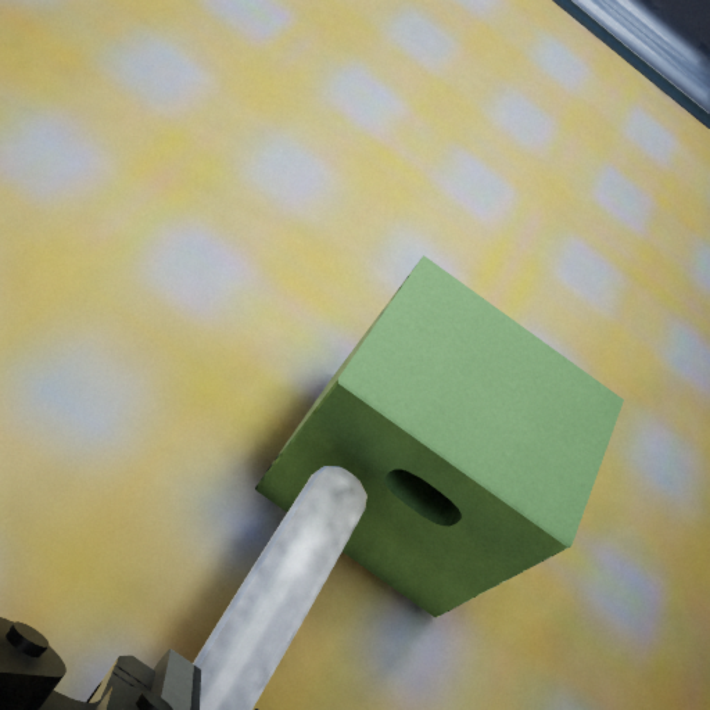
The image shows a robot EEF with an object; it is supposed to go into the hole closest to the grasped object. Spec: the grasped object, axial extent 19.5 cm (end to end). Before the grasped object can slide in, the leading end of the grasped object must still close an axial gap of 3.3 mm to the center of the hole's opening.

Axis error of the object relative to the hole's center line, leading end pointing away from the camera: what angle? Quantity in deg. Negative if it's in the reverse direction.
-0.8
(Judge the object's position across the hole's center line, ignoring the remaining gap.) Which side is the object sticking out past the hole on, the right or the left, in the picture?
left
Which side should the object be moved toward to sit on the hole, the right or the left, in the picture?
right
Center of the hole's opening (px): (422,498)
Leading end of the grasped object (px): (349,474)
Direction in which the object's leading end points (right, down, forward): [0.47, -0.65, 0.61]
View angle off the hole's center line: 57.9 degrees
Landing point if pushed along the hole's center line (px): (356,463)
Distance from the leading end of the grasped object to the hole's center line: 16.9 mm
